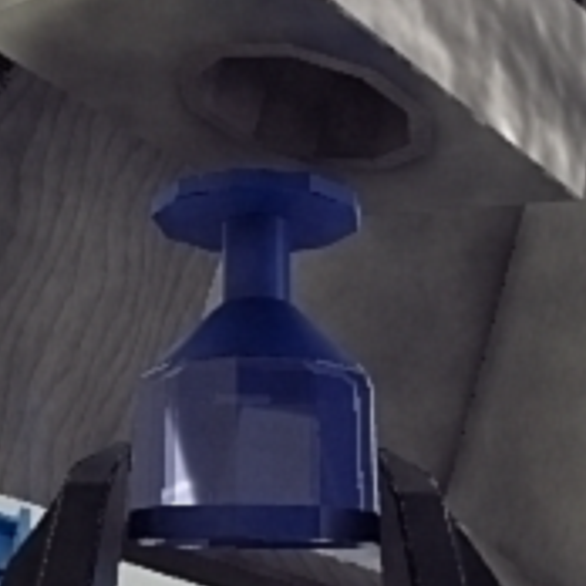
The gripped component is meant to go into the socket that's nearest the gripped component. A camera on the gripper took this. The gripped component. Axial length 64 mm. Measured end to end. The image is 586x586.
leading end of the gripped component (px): x=256, y=205
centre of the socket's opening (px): x=302, y=111
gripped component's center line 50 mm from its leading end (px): x=256, y=461
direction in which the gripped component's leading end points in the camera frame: [0.02, -0.88, 0.47]
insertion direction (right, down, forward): [0.27, -0.85, 0.45]
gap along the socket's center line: 15 mm
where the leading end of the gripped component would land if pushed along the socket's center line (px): x=274, y=140
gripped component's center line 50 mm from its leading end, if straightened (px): x=189, y=451

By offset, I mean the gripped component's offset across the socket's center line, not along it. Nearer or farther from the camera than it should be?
farther

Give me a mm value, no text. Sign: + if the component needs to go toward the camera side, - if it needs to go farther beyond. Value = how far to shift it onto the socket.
18

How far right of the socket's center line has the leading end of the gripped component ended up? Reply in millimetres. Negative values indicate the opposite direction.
-4

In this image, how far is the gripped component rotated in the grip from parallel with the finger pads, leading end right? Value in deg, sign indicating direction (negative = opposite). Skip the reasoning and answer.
-1

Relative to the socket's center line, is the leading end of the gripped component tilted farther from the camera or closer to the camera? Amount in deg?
farther, 1°
